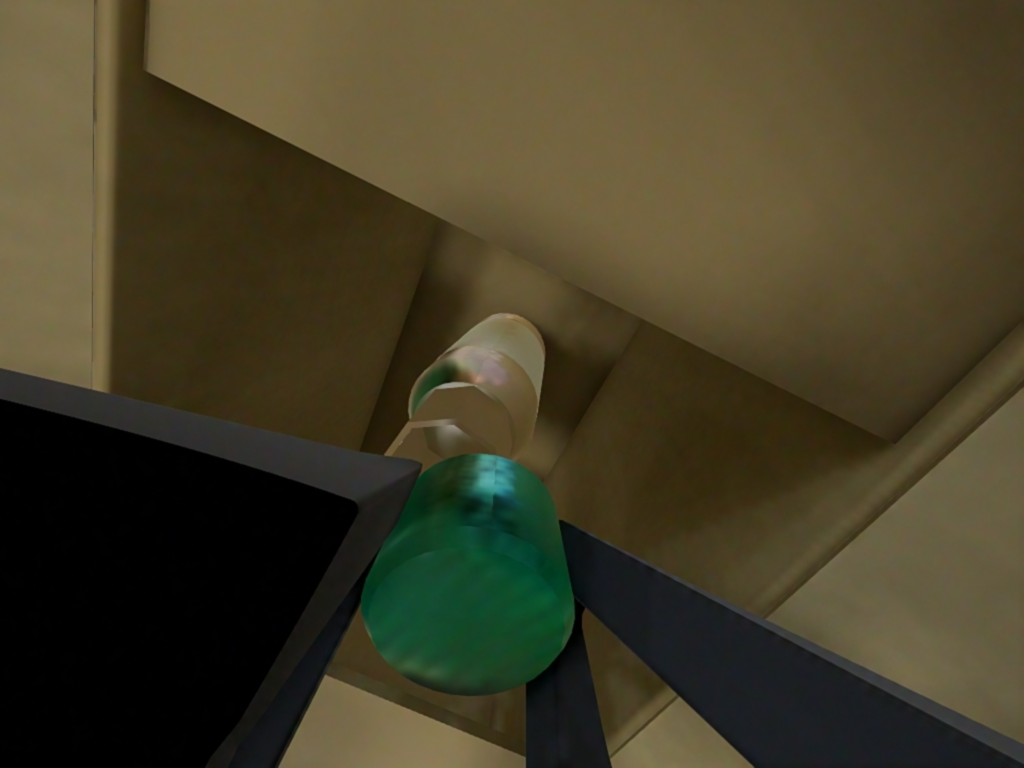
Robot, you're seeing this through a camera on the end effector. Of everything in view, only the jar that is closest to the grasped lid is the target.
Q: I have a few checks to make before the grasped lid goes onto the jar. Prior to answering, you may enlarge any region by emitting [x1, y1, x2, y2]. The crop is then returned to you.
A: [310, 260, 670, 620]
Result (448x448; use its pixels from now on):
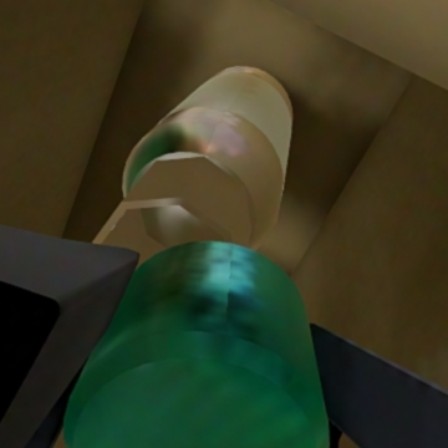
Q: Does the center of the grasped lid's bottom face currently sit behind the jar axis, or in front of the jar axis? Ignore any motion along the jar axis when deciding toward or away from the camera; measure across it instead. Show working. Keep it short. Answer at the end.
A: Leading end at (212, 327), jar at (165, 263)
Gap along the axis ≈ 7.1 mm
Pushed straight on, it lands at (219, 299)
Its miss has a component of 15.4 px away from the viewer
Scale that way ≈ 4.65 px/mm
Offset = 15.4 / 4.65 = 3.3 mm
So: behind
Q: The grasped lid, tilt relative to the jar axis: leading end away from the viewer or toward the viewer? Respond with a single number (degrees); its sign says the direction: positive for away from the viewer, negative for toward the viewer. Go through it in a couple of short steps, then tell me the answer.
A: Leading end at (212, 327)
20 mm back along its center line: (201, 436)
If it were straight, that would be at (181, 443)
The difference has a component of 11.0 px toward the viewer
At about 5.79 px/mm, that's 11.0 / 5.79 = 1.9 mm
Its rear end leans asin(1.9 / 20) = 5° that way, so its leading end points away from the viewer
So: 5
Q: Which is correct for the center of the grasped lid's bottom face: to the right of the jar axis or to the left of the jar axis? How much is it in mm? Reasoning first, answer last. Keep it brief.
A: Leading end at (212, 327), jar at (165, 263)
Gap along the axis ≈ 7.1 mm
Pushed straight on, it lands at (219, 299)
Its miss has a component of 63.1 px to the right
Scale that way ≈ 5.67 px/mm
Offset = 63.1 / 5.67 = 11.1 mm
So: 11.1 mm right
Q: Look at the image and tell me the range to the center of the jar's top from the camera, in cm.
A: 8.2 cm
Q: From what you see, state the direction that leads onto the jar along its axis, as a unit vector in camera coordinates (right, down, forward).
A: [0.10, -0.35, 0.93]
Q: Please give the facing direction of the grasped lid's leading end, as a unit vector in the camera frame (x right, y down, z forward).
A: [-0.02, -0.29, 0.96]
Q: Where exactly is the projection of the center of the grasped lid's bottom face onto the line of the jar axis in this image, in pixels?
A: (152, 289)
